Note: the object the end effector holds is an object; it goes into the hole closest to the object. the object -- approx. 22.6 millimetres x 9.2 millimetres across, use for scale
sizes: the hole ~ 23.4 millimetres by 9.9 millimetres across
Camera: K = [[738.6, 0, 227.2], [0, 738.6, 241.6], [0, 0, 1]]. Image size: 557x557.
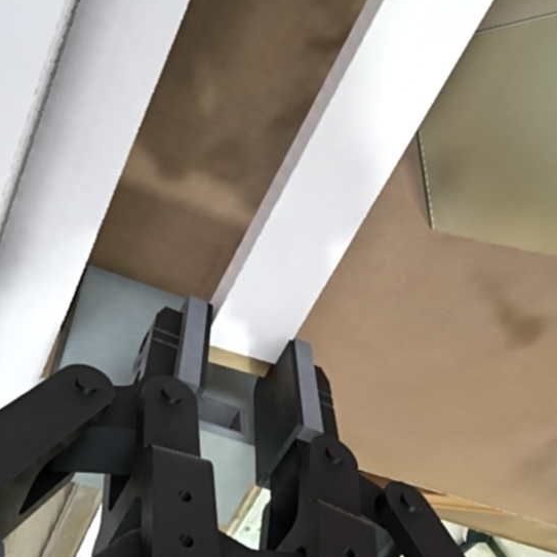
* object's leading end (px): (228, 362)
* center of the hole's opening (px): (202, 408)
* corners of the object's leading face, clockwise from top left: (189, 346), (262, 367), (266, 378), (191, 357)
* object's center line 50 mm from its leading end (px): (312, 210)
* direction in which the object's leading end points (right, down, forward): [-0.42, 0.82, 0.39]
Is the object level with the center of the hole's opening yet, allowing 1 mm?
no
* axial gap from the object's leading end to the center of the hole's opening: 16.5 mm
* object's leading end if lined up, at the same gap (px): (225, 364)
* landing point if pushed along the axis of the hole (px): (205, 406)
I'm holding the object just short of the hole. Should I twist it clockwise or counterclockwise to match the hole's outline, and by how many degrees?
Clockwise, 6 degrees.
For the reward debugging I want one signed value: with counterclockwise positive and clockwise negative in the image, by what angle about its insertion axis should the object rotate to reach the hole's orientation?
-6°
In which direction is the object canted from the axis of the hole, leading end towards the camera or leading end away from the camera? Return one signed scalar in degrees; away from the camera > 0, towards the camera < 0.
-2
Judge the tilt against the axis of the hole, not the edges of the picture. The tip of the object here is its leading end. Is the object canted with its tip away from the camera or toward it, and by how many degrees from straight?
Tip toward the camera, 2°
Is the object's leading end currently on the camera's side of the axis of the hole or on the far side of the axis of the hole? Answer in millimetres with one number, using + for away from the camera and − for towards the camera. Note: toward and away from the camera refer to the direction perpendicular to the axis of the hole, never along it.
1.6
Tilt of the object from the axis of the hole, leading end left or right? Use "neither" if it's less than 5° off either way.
neither
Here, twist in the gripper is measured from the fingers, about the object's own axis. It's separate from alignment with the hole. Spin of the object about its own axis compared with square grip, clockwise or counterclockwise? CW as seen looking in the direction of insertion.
counterclockwise
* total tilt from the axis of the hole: 2°
